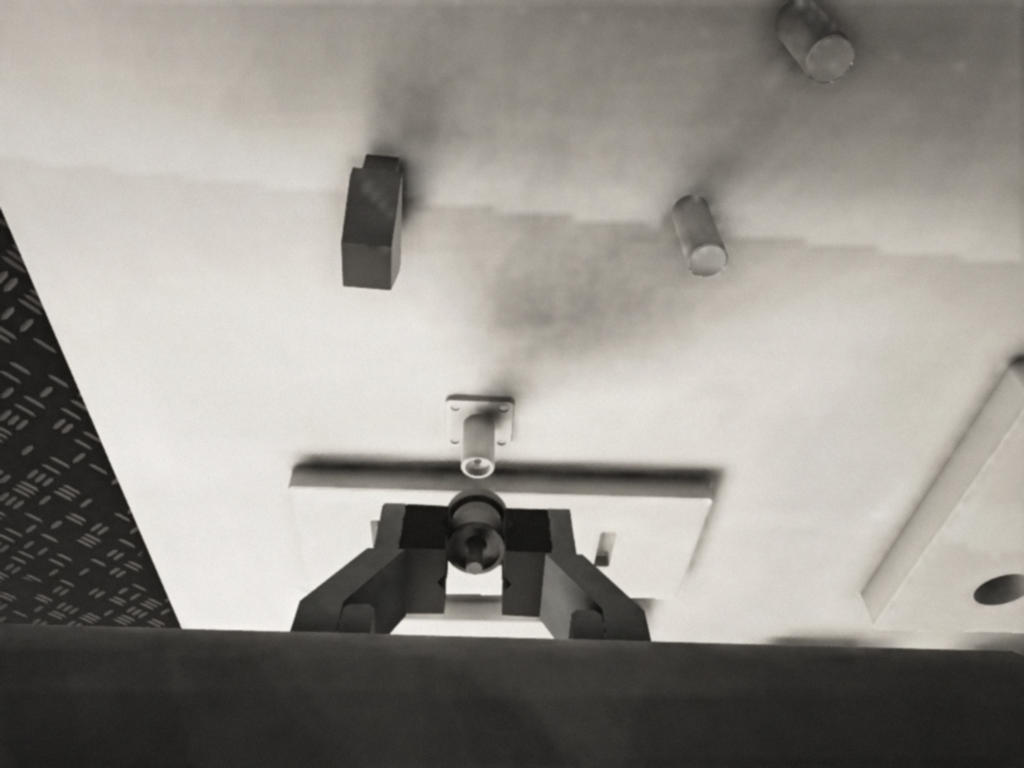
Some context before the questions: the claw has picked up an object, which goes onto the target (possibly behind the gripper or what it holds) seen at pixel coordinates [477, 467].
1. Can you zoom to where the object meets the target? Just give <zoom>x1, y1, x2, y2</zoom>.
<zoom>390, 420, 600, 630</zoom>
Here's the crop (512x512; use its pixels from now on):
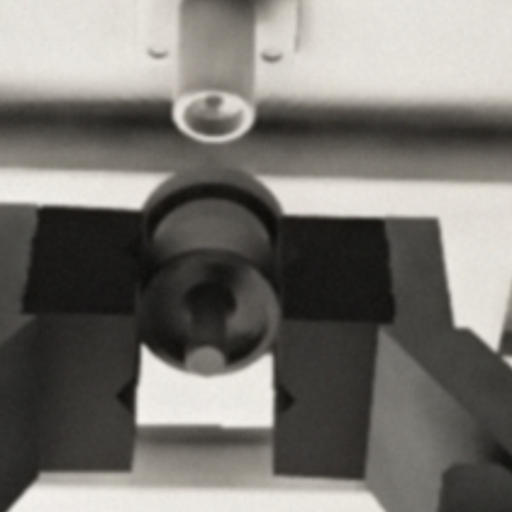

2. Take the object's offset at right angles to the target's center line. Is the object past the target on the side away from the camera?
Yes

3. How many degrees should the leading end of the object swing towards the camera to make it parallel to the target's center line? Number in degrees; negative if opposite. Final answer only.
22

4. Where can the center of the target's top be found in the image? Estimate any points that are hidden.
[213, 116]

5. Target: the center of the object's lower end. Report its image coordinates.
[212, 230]

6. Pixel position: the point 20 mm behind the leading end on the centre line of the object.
[207, 347]

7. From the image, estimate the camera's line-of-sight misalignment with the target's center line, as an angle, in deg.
49°

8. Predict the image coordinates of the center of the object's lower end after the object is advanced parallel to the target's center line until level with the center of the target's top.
[214, 126]
